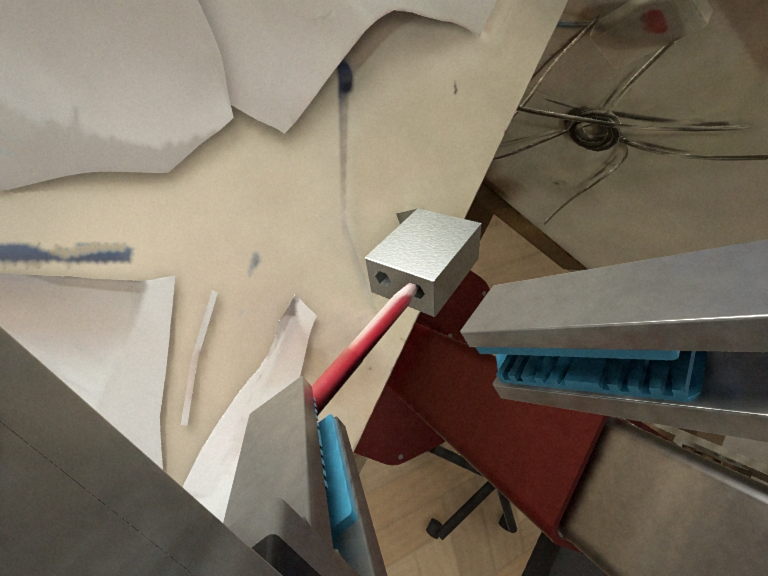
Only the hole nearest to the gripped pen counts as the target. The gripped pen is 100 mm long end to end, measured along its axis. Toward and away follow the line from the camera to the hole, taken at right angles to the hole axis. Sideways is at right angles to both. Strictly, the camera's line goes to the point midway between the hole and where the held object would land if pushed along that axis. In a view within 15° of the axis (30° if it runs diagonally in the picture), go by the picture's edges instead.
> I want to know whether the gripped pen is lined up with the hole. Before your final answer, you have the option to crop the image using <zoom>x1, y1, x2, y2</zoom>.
<zoom>360, 240, 460, 340</zoom>
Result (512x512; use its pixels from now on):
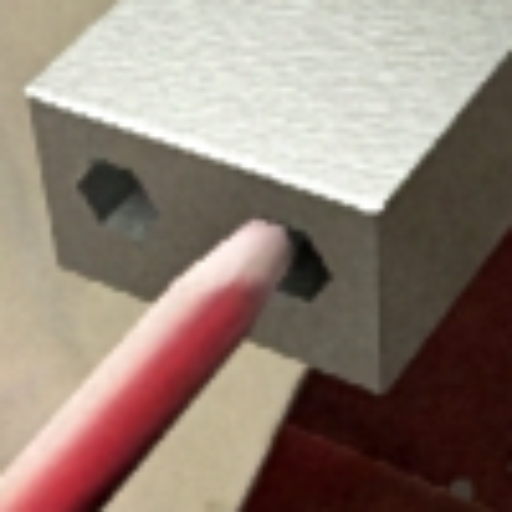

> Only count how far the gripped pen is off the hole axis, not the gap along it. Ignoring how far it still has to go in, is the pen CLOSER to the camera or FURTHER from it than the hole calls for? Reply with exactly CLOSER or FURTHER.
CLOSER

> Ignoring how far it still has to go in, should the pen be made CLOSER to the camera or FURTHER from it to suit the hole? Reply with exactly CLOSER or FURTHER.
FURTHER

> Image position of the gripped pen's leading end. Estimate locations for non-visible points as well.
(284, 226)

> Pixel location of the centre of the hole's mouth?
(285, 259)

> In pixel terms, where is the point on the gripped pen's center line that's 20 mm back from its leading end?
(173, 355)

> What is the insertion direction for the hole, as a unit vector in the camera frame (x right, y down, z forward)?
[0.56, -0.60, 0.57]

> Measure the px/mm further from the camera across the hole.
6.1

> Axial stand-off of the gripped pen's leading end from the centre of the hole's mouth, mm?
2 mm

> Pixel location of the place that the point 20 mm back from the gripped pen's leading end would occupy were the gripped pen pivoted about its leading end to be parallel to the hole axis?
(172, 356)

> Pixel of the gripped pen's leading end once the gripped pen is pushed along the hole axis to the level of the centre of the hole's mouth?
(295, 214)
